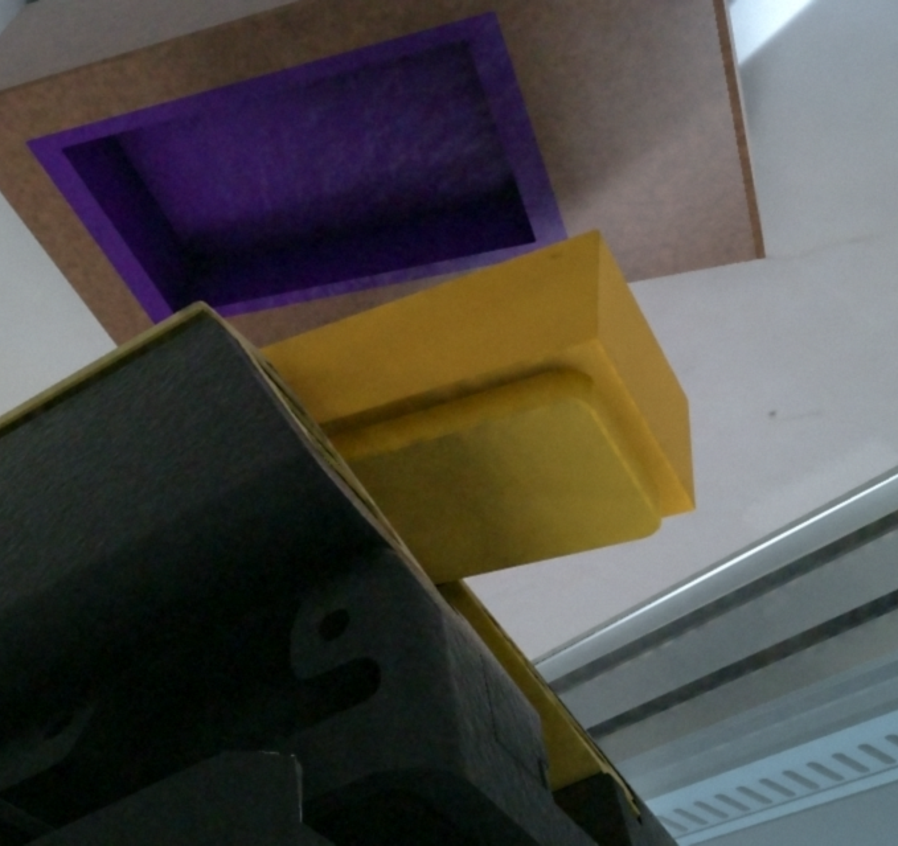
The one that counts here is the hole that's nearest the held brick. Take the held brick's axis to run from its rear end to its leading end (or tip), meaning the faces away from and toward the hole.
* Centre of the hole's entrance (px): (300, 195)
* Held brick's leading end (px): (429, 387)
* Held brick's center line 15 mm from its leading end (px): (415, 470)
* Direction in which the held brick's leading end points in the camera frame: [0.10, -0.73, 0.67]
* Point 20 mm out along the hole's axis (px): (271, 276)
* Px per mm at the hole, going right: 6.4
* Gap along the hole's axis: 34 mm
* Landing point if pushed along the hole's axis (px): (457, 237)

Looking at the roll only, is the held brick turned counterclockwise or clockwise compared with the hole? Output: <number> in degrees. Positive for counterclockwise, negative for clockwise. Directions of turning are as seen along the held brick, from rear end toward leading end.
9.3

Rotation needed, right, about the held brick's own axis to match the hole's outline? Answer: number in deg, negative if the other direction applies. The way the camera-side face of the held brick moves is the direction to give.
9.3

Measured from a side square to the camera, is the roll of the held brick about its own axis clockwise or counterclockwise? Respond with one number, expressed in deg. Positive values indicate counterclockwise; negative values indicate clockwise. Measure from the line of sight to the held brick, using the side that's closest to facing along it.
35.9

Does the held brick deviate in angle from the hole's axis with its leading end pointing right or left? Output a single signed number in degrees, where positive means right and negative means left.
-0.9
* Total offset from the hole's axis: 26 mm
